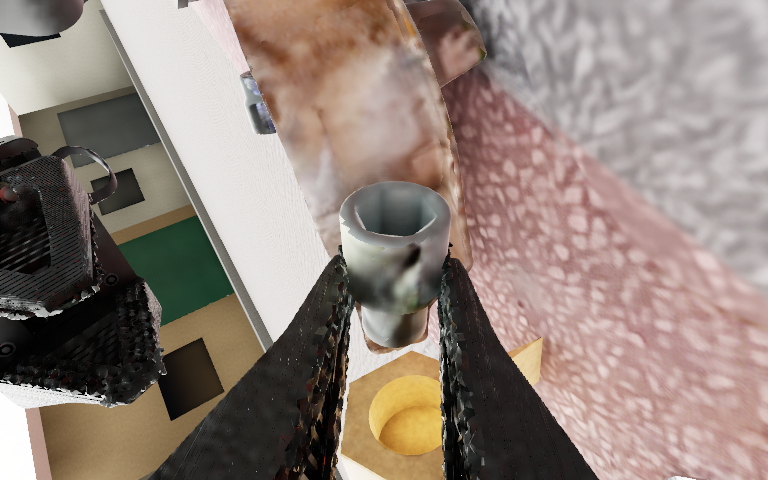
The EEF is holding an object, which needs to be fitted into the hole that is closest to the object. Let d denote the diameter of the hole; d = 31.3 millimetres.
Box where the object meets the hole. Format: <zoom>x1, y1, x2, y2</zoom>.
<zoom>220, 60, 640, 480</zoom>
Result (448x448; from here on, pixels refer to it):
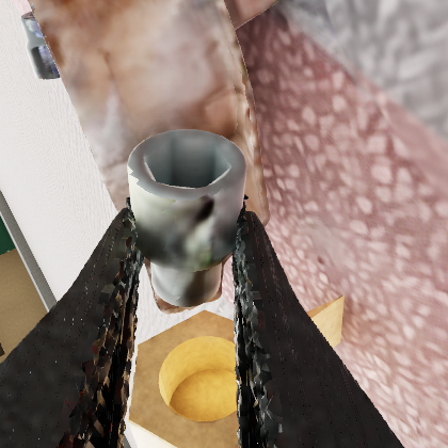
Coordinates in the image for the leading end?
x=186, y=280
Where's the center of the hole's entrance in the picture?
x=205, y=375
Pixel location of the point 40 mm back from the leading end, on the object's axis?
x=186, y=168
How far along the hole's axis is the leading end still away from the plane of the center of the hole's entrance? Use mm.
42.5 mm
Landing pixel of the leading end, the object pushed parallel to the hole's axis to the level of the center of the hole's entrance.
x=203, y=369
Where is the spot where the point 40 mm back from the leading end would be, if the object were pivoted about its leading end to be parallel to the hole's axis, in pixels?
x=162, y=161
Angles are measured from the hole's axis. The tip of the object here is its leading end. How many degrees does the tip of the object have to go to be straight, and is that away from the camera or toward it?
6.9°, toward the camera
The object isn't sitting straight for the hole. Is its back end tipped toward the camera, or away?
Toward
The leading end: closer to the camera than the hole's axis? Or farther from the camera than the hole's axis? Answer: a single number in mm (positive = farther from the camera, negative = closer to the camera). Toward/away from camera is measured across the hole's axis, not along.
2.3
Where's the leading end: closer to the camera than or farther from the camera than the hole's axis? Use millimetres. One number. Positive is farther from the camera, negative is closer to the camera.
2.3
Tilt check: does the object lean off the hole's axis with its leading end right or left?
left
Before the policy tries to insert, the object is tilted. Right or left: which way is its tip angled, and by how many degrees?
Left, 7.6 degrees
